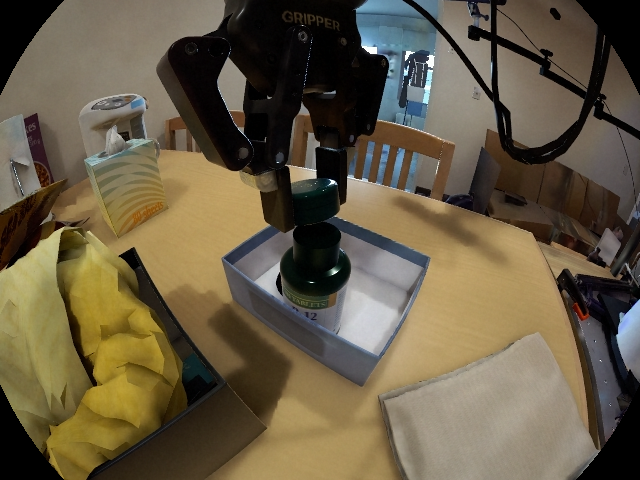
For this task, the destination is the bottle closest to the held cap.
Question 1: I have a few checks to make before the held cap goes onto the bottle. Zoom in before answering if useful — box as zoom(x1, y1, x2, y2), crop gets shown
zoom(260, 170, 360, 270)
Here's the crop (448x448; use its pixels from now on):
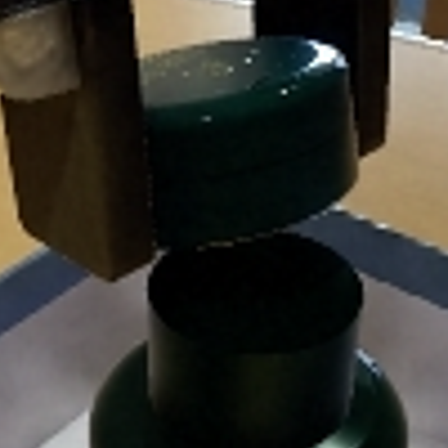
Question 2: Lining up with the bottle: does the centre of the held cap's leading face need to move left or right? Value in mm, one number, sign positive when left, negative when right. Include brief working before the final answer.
Lower end at (220, 192), bottle at (255, 286)
Gap along the axis ≈ 11.9 mm
Pushed straight on, it lands at (219, 262)
Its miss has a component of 37.7 px left
Scale that way ≈ 6.91 px/mm
Offset = 37.7 / 6.91 = 5.5 mm
Answer: -5.5
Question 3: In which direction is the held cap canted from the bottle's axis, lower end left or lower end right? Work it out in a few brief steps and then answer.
Lower end at (220, 192)
10 mm back along its center line: (208, 125)
If it were straight, that would be at (222, 129)
The difference has a component of 14.5 px left
At about 7.31 px/mm, that's 14.5 / 7.31 = 2.0 mm
Its top leans asin(2.0 / 10) = 12° that way, so its lower end points right
Answer: right
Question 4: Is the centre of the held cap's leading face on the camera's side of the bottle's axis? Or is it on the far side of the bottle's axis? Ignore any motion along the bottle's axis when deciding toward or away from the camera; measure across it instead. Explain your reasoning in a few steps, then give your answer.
Lower end at (220, 192), bottle at (255, 286)
Gap along the axis ≈ 11.9 mm
Pushed straight on, it lands at (219, 262)
Its miss has a component of 22.2 px away from the camera
Scale that way ≈ 3.95 px/mm
Offset = 22.2 / 3.95 = 5.6 mm
Answer: far side
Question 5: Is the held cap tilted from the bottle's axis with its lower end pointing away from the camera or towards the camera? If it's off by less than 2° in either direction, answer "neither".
towards
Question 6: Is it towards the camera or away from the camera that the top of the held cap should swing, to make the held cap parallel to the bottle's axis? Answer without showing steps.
towards
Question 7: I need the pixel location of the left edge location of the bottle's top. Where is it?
(146, 282)
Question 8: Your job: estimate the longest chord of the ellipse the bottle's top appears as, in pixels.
218 px
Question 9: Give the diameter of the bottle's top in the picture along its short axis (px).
126 px
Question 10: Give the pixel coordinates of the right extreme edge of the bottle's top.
(364, 290)
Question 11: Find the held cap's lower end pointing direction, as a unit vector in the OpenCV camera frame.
[0.15, 0.88, 0.44]
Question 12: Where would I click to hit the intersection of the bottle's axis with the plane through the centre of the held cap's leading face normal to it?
(259, 215)
